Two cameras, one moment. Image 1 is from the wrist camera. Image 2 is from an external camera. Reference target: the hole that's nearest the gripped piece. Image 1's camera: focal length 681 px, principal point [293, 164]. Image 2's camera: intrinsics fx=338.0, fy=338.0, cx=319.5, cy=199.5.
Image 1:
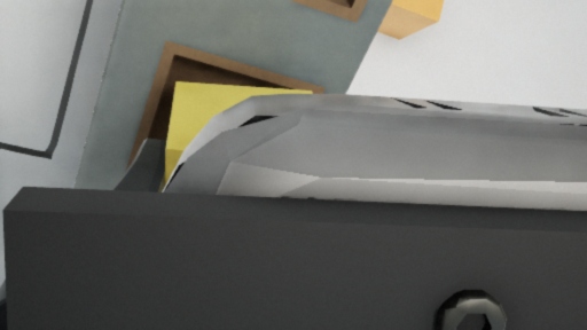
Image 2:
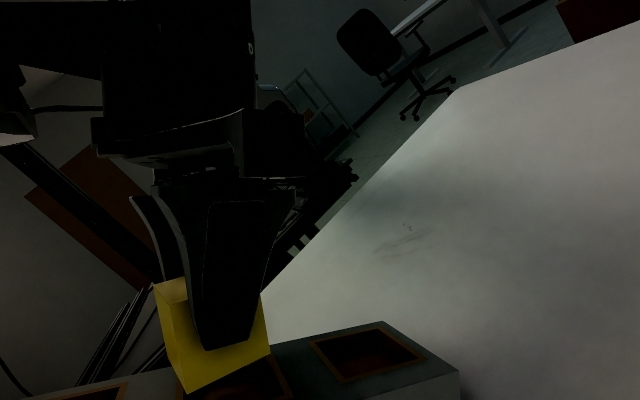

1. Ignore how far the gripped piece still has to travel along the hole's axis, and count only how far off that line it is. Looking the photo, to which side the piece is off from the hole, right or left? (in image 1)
Right

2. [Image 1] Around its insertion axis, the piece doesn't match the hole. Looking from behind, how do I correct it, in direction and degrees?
Clockwise by 14.4°

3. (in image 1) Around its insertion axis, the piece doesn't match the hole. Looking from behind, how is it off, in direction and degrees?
Counter-clockwise by 14.4°

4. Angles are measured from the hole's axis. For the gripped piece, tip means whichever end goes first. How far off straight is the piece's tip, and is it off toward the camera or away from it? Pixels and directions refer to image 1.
6.9°, away from the camera

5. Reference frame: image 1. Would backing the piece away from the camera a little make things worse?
No

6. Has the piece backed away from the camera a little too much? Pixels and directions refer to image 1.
No

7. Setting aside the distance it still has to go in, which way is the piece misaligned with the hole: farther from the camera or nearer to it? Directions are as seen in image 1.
Nearer
